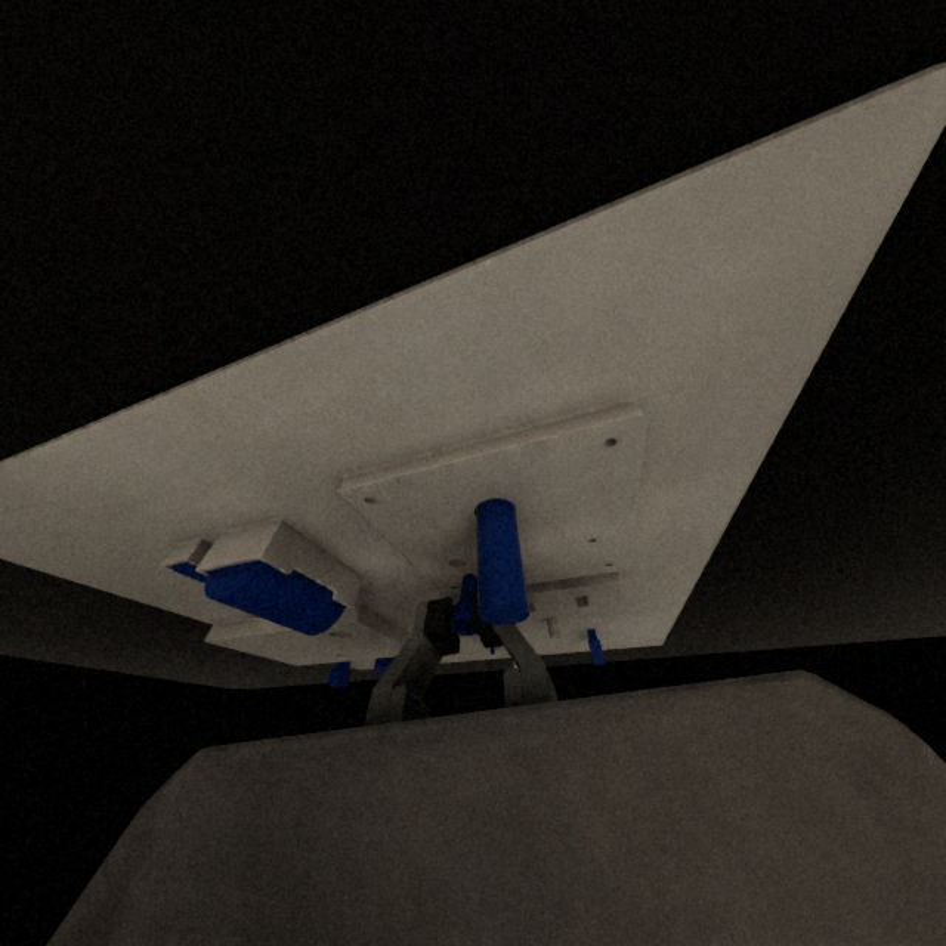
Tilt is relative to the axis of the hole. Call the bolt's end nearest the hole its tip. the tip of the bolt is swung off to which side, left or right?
right

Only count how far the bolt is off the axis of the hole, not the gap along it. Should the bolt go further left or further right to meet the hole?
left

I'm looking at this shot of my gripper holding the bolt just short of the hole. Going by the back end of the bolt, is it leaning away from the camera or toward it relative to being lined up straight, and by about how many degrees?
Toward the camera, 25°
